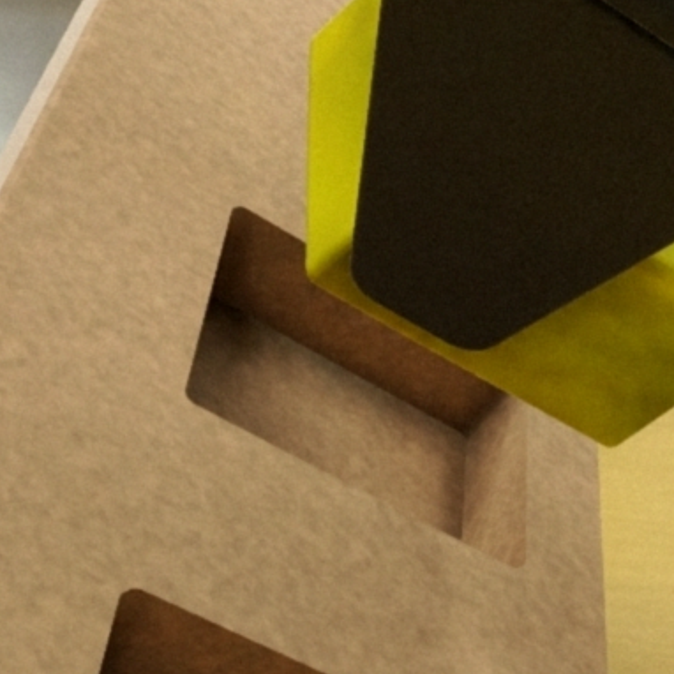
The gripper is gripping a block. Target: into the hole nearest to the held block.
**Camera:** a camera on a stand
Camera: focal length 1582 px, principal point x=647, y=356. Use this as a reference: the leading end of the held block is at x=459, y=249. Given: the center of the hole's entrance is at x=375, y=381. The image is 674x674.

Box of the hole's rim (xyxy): [178, 201, 527, 574]
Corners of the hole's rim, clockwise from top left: x=234, y=201, x=527, y=370, x=525, y=574, x=178, y=396
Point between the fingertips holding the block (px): x=445, y=178
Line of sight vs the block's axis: 60 deg
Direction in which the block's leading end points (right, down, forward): [-0.72, 0.51, 0.46]
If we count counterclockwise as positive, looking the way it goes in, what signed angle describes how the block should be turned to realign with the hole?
-10°
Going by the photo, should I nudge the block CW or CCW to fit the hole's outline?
Nudge it 10° CW.
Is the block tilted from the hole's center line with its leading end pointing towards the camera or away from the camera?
Away
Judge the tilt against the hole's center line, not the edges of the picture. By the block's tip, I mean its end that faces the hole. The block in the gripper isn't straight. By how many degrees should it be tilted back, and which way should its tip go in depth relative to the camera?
3°, tip toward the camera
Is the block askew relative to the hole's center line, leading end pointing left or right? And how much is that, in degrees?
9 deg left
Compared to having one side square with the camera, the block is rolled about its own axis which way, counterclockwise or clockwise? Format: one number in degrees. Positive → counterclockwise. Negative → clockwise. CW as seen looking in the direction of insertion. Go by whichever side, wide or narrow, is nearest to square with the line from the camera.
34
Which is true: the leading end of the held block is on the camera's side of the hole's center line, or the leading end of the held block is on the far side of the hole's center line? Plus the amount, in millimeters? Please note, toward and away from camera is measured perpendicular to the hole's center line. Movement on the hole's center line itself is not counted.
5.4 mm to the camera's side
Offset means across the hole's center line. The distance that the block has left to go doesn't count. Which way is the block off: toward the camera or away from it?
Toward the camera, 5.4 mm.
